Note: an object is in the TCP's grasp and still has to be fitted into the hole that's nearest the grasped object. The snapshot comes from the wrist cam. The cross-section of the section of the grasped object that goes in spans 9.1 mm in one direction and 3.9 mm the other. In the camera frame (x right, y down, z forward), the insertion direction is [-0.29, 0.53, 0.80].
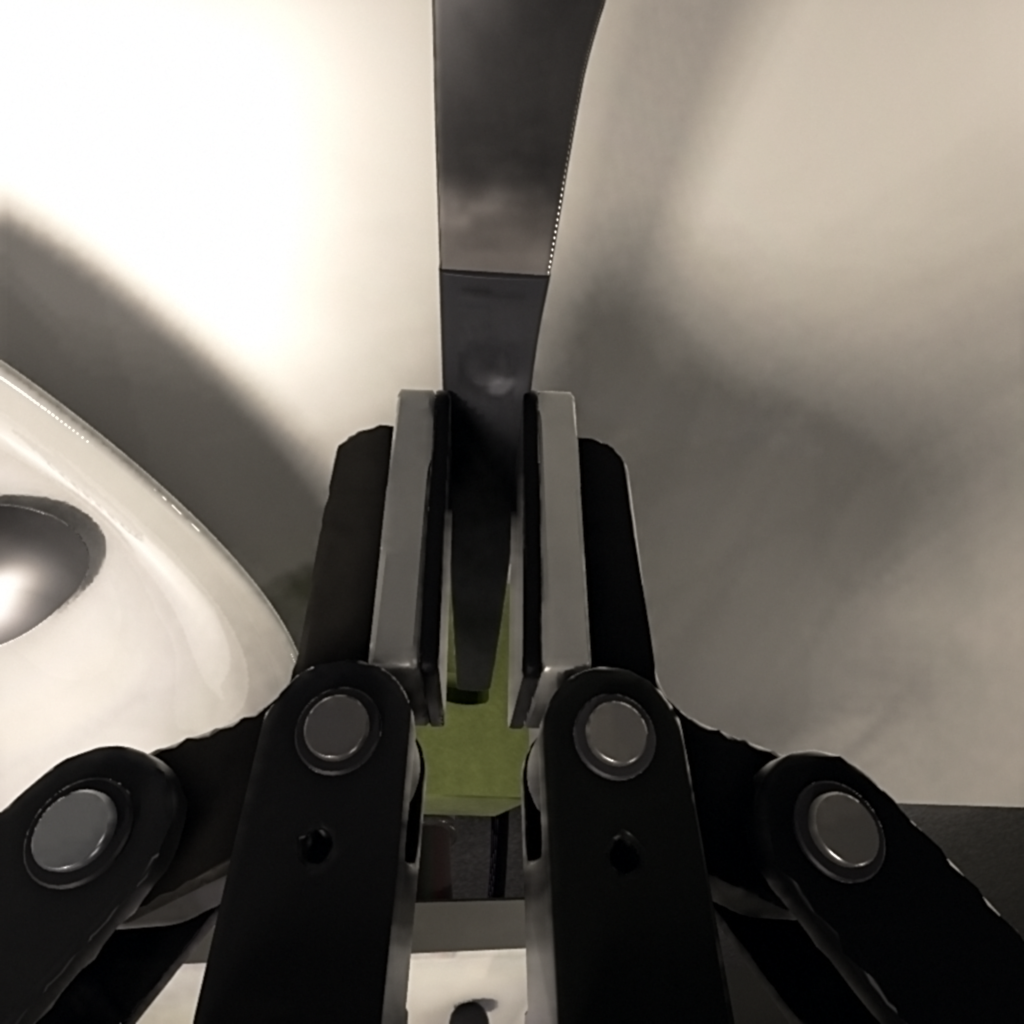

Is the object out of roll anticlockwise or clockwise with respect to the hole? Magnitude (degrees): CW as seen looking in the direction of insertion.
1 degree clockwise
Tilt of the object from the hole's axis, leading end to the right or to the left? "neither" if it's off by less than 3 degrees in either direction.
right
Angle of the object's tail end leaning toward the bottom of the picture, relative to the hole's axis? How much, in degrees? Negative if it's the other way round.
-5
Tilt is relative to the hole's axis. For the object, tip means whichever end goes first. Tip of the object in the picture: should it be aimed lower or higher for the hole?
higher
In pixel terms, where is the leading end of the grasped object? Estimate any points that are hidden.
(473, 685)
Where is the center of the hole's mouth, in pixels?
(464, 689)
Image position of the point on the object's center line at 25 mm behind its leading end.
(476, 640)
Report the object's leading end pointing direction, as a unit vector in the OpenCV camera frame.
[-0.07, 0.63, 0.78]
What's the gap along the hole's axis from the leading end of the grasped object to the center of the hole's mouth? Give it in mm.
4 mm
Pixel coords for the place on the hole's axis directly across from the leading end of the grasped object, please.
(467, 684)
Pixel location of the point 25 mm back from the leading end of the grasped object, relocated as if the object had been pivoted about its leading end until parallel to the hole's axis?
(500, 652)
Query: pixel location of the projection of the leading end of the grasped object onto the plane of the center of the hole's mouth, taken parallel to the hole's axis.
(470, 690)
